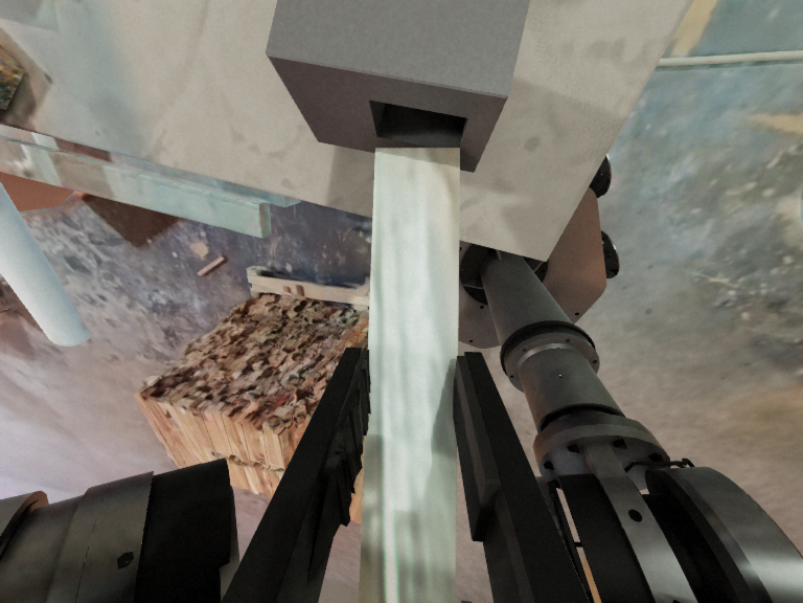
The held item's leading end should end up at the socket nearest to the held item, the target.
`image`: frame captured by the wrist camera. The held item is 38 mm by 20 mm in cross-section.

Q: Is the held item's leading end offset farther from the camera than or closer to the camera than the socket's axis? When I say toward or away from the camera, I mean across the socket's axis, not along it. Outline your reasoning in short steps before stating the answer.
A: Leading end at (416, 161), socket at (417, 128)
Gap along the axis ≈ 4.5 mm
Pushed straight in, it lands at (419, 152)
Its miss has a component of 23.1 px farther from the camera
Scale that way ≈ 1.43 px/mm
Offset = 23.1 / 1.43 = 16.2 mm
Answer: Farther
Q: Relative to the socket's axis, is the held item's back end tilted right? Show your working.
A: Leading end at (416, 161)
50 mm back along its center line: (414, 262)
If it were straight, that would be at (394, 261)
The difference has a component of 19.8 px right
At about 2.08 px/mm, that's 19.8 / 2.08 = 9.5 mm
Its back end leans asin(9.5 / 50) = 11° that way, so its leading end points left
Answer: Yes
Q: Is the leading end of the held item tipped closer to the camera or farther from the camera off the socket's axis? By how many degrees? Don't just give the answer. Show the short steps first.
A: If it were straight, the held item would be seen about 60° from end-on
It's seen about 56° from end-on
Its back end leans 60 - 56 = 4° closer to the camera, so its leading end points farther from the camera
Answer: Farther, 4°
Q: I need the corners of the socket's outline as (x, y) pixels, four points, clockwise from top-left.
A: (368, 99), (468, 118), (458, 152), (377, 136)
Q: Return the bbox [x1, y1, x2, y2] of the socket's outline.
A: [368, 99, 468, 152]
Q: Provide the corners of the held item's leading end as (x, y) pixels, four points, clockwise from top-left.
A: (375, 147), (460, 147), (452, 174), (380, 173)
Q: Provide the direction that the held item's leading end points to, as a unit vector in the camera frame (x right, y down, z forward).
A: [0.03, -1.00, 0.07]
